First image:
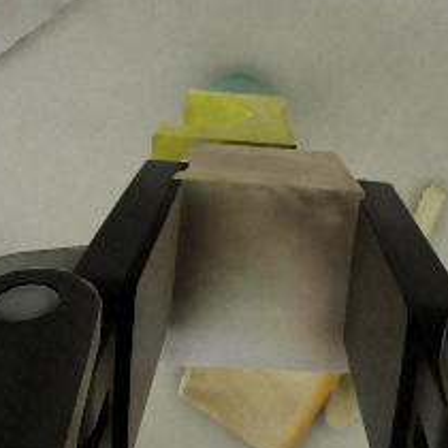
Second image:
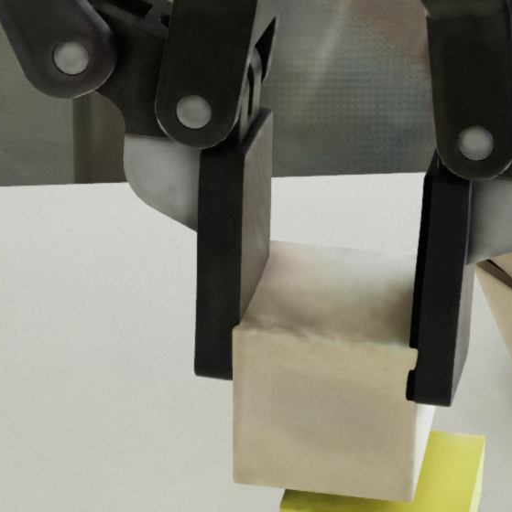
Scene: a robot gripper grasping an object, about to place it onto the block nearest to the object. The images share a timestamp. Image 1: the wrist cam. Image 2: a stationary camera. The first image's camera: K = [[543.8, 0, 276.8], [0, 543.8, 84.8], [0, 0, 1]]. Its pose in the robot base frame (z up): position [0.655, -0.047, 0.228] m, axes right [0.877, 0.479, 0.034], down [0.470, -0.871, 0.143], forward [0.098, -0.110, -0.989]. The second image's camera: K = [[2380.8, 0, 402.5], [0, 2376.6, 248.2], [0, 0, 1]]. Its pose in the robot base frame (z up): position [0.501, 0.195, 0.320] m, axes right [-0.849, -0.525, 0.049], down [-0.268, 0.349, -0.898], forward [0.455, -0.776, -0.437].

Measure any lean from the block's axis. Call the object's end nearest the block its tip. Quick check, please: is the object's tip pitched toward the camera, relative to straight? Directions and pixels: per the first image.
No
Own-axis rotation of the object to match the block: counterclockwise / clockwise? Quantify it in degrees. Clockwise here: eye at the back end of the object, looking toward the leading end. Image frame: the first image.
0°
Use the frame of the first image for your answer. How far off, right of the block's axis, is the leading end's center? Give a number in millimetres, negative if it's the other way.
7.9
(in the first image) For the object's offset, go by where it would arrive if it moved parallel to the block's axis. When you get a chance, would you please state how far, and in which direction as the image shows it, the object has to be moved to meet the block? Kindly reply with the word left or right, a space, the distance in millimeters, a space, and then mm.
left 7.9 mm
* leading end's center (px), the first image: [259, 217]
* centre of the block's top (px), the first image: [220, 209]
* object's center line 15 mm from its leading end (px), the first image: [260, 245]
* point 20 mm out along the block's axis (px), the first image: [212, 252]
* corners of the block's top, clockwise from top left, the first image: [151, 133], [298, 144], [285, 281], [144, 272]
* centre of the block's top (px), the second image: [385, 469]
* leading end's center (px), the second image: [337, 444]
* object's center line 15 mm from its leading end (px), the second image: [339, 364]
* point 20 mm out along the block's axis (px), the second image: [391, 360]
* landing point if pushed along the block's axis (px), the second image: [336, 465]
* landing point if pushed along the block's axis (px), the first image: [259, 209]
